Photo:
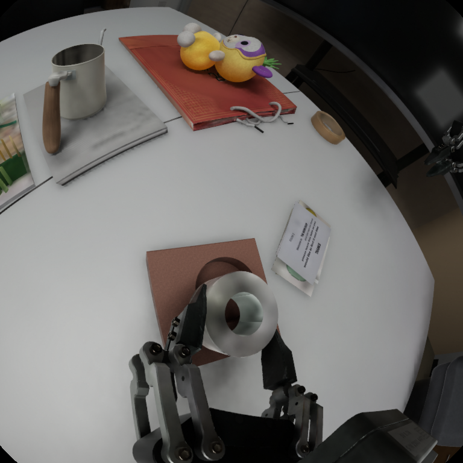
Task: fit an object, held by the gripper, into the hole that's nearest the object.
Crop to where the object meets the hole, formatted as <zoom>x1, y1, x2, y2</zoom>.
<zoom>100, 233, 330, 463</zoom>
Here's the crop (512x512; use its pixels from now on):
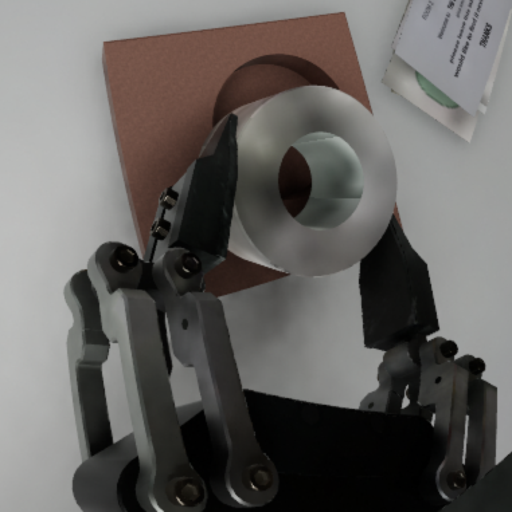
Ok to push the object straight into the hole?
Not yet. Swing the object's rear end 7 degrees closer to the camera, pivoting on its leading end. Move the object 22.0 mm up in the image and 18.9 mm farther from the camera. Then push it straight in.
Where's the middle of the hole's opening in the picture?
[285, 125]
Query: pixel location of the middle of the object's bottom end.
[275, 182]
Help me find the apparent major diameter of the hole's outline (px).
147
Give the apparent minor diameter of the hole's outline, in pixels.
136
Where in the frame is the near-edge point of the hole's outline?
[213, 136]
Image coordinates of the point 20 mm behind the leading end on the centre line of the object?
[302, 181]
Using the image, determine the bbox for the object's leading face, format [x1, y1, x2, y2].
[195, 100, 344, 264]
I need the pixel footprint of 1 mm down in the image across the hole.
2.3
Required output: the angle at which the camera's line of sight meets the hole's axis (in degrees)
23
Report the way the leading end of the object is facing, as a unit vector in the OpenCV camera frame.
[-0.49, 0.33, 0.80]
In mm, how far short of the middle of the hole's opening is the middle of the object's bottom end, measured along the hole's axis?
24.2 mm
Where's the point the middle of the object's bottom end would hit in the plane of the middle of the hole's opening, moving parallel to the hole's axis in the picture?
[254, 182]
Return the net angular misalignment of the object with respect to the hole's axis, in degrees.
7
